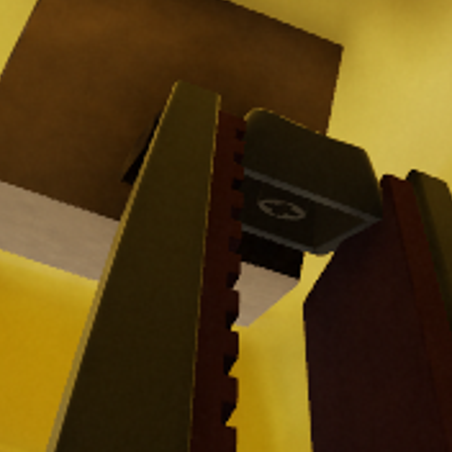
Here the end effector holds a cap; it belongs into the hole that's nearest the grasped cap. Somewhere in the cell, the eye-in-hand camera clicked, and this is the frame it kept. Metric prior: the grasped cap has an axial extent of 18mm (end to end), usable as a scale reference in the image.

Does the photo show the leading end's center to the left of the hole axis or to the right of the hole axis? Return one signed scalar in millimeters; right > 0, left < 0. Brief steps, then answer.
Leading end at (263, 197), hole at (203, 165)
Gap along the axis ≈ 3.8 mm
Pushed straight in, it lands at (253, 209)
Its miss has a component of 53.1 px right
Scale that way ≈ 7.75 px/mm
Offset = 53.1 / 7.75 = 6.9 mm
=> 6.9
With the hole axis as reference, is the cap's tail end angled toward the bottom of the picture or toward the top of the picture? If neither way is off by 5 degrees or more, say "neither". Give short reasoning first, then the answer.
Leading end at (263, 197)
10 mm back along its center line: (292, 176)
If it were straight, that would be at (292, 160)
The difference has a component of 14.3 px toward the bottom of the picture
At about 8.07 px/mm, that's 14.3 / 8.07 = 1.8 mm
Its tail end leans asin(1.8 / 10) = 10° that way, so its leading end points toward the top of the picture
=> down
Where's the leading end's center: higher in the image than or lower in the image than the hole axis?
lower
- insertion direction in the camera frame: [-0.40, 0.39, 0.83]
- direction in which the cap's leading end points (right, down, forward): [-0.40, 0.22, 0.89]
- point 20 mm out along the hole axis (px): (253, 81)
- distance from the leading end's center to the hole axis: 8.4 mm
